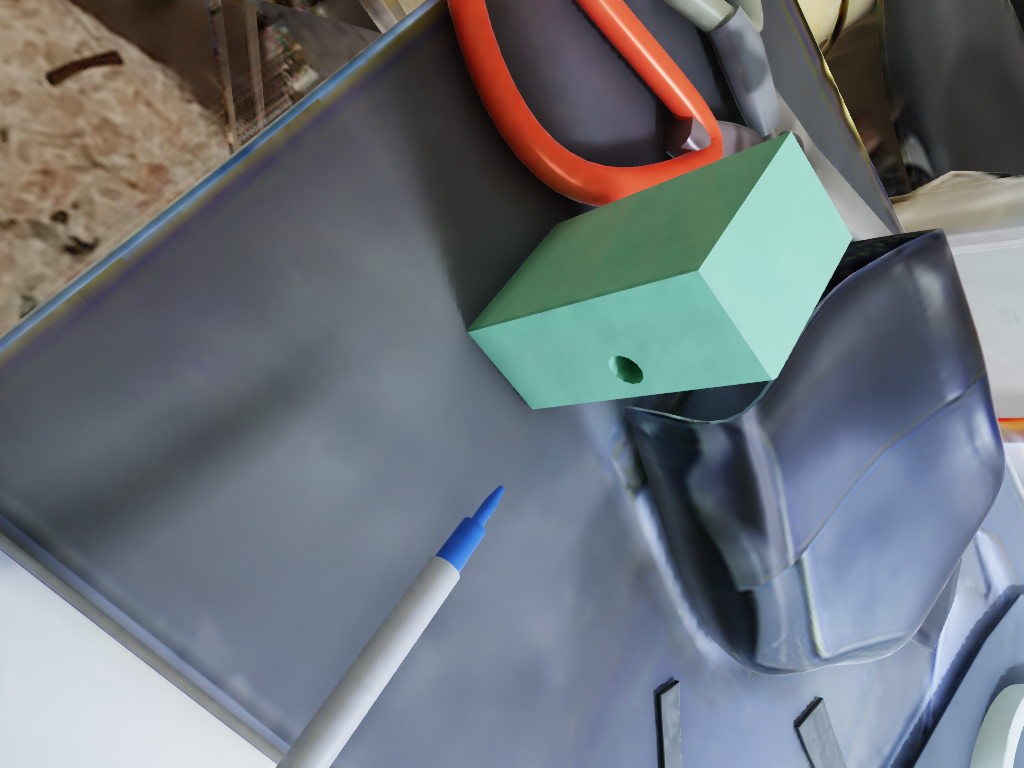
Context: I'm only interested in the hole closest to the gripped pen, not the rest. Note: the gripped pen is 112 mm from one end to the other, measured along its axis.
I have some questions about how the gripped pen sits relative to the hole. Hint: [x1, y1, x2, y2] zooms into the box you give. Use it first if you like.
[210, 190, 710, 690]
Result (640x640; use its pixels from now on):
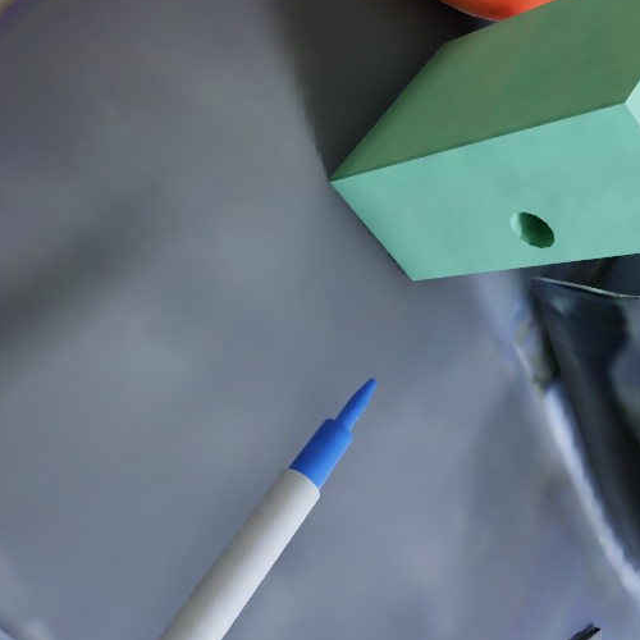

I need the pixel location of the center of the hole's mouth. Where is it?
(532, 230)

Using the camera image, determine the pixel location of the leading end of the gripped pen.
(373, 381)

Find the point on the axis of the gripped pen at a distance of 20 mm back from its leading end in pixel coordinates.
(290, 497)

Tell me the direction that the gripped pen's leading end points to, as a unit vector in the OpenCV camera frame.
[0.49, -0.62, 0.62]

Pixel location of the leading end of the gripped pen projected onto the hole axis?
(413, 407)

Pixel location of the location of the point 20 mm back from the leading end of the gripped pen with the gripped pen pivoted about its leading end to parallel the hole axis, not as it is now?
(285, 505)

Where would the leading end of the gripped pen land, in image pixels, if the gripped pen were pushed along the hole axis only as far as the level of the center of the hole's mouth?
(495, 208)

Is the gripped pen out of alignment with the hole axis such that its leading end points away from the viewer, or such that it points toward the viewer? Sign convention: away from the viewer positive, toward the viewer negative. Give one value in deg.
+9

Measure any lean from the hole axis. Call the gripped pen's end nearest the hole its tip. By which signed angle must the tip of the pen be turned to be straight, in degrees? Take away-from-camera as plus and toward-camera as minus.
-9°

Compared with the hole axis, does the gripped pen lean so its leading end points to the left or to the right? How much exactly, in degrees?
0 degrees
